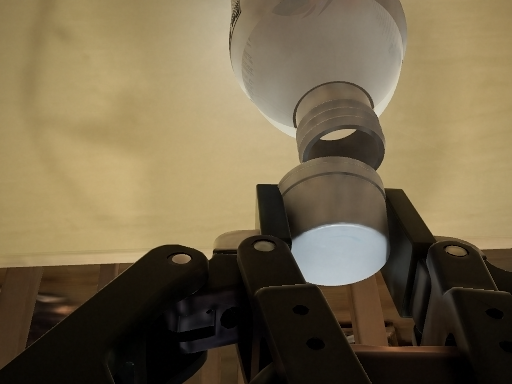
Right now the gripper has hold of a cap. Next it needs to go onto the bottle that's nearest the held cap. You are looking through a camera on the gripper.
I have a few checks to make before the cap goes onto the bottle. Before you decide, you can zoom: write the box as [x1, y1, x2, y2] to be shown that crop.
[200, 60, 420, 280]
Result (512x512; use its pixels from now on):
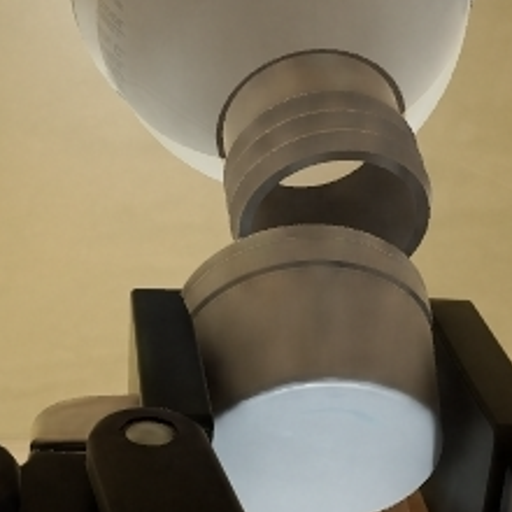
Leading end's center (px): (299, 314)
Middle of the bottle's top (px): (333, 226)
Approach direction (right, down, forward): [-0.04, -0.70, 0.71]
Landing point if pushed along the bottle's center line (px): (291, 270)
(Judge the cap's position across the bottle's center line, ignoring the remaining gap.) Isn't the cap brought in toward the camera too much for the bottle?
No
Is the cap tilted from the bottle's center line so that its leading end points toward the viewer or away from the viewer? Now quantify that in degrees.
1° toward
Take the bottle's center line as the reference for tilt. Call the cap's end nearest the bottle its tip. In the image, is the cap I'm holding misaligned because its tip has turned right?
Yes
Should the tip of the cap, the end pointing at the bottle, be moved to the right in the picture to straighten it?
No
